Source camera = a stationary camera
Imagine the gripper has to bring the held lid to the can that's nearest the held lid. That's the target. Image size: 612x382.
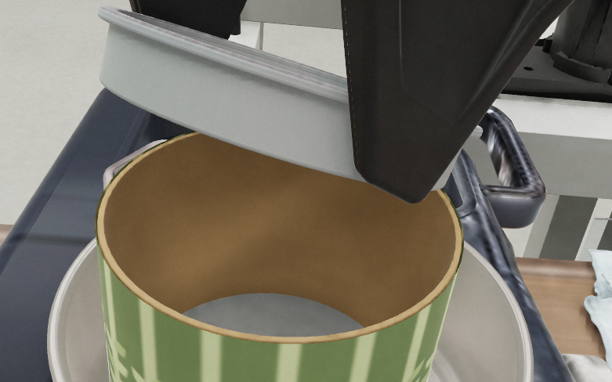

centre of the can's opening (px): [283, 209]
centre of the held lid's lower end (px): [276, 129]
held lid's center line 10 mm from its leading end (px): [294, 71]
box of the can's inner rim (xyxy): [106, 125, 453, 338]
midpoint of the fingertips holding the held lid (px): [260, 125]
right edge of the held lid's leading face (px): [440, 180]
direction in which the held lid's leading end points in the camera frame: [-0.31, 0.94, 0.16]
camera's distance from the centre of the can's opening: 12.0 cm
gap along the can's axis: 14.2 mm
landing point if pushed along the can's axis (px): [271, 198]
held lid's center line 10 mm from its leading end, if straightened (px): [279, 74]

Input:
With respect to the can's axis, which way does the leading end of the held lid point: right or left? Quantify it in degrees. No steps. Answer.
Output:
left, 13.1 degrees

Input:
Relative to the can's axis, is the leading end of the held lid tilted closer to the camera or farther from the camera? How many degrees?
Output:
closer, 21.8 degrees

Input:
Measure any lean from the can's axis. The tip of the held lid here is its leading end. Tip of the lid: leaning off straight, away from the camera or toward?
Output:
Toward

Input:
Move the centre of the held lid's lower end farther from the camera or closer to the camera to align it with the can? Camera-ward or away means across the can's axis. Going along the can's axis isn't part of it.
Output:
closer

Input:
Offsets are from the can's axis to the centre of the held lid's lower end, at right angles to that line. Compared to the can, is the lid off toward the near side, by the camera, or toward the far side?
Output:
Toward the far side, 3.0 mm.
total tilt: 25.3 degrees
